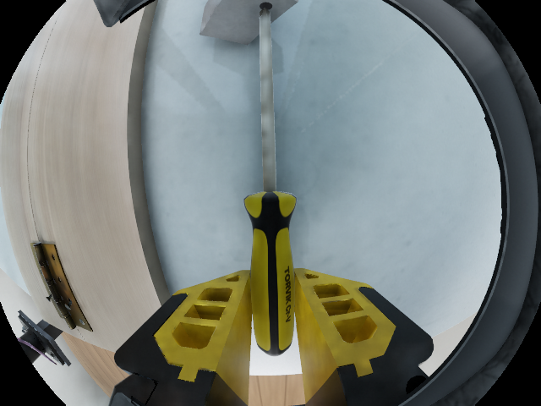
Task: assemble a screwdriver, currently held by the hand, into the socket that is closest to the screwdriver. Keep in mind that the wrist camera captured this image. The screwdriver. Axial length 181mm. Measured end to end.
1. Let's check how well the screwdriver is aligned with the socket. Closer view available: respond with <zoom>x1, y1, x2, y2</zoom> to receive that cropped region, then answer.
<zoom>250, 0, 350, 100</zoom>
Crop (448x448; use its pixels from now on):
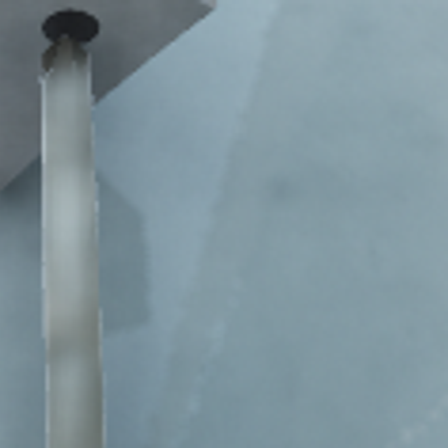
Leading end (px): (65, 39)
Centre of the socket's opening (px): (70, 27)
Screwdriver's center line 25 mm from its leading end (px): (68, 198)
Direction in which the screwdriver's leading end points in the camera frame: [-0.03, -0.99, -0.16]
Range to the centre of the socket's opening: 11.5 cm
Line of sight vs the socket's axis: 43°
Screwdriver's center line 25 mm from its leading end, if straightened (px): (68, 198)
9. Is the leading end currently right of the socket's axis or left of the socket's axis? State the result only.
Left
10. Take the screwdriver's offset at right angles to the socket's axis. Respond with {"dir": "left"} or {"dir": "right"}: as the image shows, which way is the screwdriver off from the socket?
{"dir": "left"}
